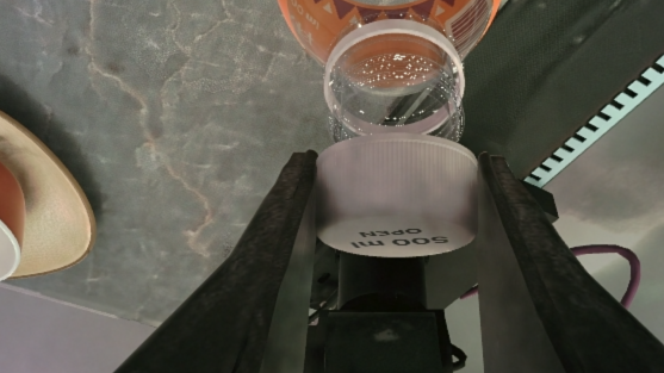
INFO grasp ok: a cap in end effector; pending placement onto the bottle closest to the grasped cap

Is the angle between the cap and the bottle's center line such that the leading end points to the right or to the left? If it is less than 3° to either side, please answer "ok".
ok
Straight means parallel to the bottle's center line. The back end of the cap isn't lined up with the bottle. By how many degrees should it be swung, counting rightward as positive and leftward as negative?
+2°
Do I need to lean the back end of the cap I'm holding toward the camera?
Yes.
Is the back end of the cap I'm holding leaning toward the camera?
No.
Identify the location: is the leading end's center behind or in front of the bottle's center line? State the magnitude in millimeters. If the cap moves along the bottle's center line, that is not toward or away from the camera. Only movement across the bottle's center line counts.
Behind, 2 mm
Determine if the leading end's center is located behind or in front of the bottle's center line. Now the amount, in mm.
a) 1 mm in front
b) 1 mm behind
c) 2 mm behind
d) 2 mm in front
c
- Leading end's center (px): [396, 166]
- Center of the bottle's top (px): [394, 131]
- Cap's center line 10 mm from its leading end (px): [396, 217]
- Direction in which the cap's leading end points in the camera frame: [0.01, -0.93, 0.37]
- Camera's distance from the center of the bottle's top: 12.2 cm
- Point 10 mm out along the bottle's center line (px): [395, 167]
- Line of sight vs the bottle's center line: 42°
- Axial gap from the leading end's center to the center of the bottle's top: 8 mm
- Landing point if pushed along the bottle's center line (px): [394, 137]
